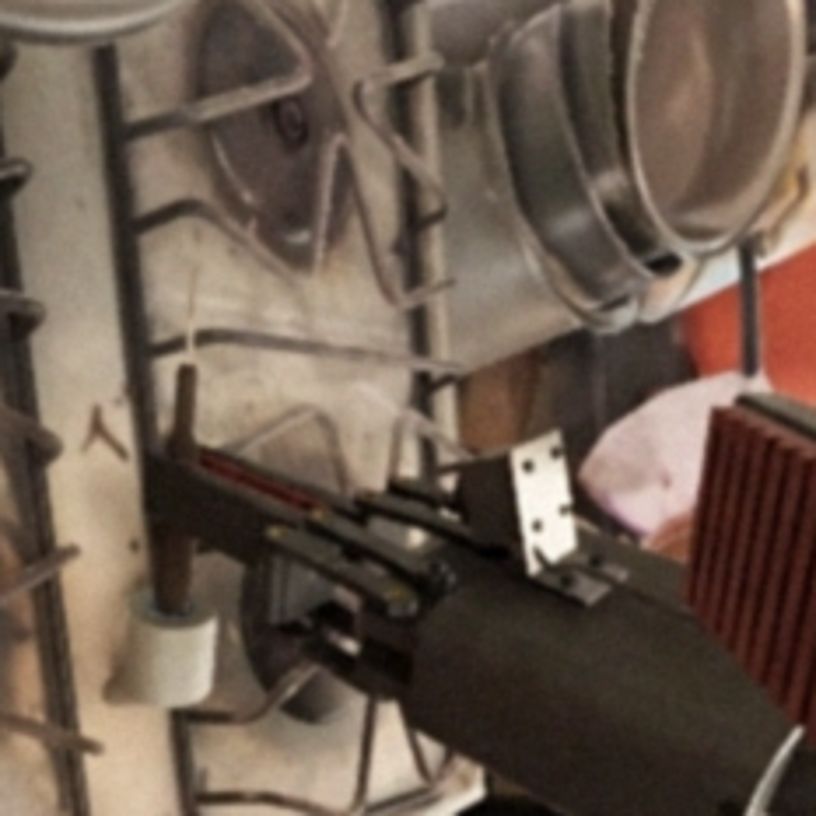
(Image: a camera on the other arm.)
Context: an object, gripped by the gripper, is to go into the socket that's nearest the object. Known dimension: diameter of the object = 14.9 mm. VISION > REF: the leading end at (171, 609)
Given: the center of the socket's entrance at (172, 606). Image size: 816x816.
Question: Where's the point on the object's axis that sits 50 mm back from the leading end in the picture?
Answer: (179, 489)
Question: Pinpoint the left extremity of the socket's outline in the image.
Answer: (150, 605)
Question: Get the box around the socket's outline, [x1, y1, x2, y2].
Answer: [150, 595, 193, 617]
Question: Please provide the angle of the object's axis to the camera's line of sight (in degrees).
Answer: 59 degrees
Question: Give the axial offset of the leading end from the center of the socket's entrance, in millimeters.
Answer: 0.3 mm
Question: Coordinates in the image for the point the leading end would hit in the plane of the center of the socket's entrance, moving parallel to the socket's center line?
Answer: (171, 610)
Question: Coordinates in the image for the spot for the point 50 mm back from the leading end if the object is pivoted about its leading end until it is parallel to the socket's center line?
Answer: (178, 489)
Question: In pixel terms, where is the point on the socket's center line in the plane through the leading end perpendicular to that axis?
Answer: (172, 605)
